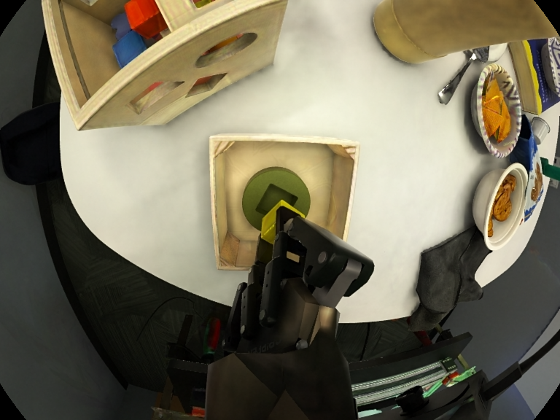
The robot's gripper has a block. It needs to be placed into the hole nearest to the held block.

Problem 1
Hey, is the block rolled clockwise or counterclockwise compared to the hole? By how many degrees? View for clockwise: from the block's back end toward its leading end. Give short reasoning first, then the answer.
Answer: Across its leading end, its midline runs from (271, 209) to (294, 224)
Matched to the hole, that would run from (269, 210) to (296, 223)
So it's rolled about 10° clockwise
Answer: 10° clockwise
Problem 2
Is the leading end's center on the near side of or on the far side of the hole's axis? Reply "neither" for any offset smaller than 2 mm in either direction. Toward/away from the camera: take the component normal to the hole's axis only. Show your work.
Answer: Leading end at (283, 217), hole at (276, 203)
Gap along the axis ≈ 23.3 mm
Pushed straight in, it lands at (281, 208)
Its miss has a component of 5.7 px to the far side
Scale that way ≈ 0.88 px/mm
Offset = 5.7 / 0.88 = 6.5 mm
Answer: Far side
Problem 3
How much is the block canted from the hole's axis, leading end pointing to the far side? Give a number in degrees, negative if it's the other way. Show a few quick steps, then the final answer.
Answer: Leading end at (283, 217)
10 mm back along its center line: (283, 223)
If it were straight, that would be at (284, 221)
The difference has a component of 2.2 px to the far side
At about 0.97 px/mm, that's 2.2 / 0.97 = 2.3 mm
Its back end leans asin(2.3 / 10) = 13° that way, so its leading end points to the near side
Answer: -13
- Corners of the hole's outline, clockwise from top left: (270, 182), (298, 197), (282, 224), (254, 210)
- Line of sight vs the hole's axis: 20°
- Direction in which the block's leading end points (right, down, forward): [-0.01, -0.58, 0.82]
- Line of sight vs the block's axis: 37°
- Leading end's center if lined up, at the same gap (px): (278, 212)
